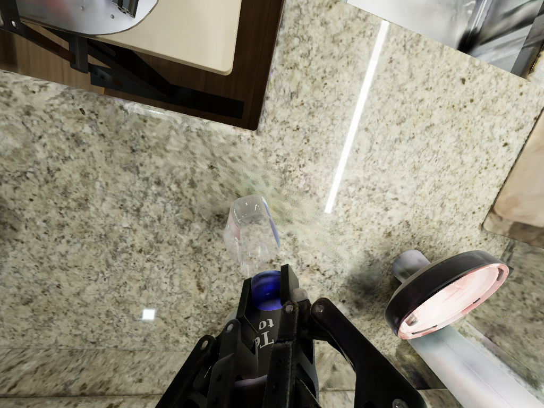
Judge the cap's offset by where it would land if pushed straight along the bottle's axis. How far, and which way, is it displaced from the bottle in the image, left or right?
12.1 mm right
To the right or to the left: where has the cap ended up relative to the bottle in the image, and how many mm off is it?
To the right, 12.1 mm
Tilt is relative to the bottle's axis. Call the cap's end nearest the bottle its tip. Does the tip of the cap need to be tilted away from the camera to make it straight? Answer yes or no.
yes
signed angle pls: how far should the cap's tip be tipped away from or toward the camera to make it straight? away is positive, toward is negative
+25°
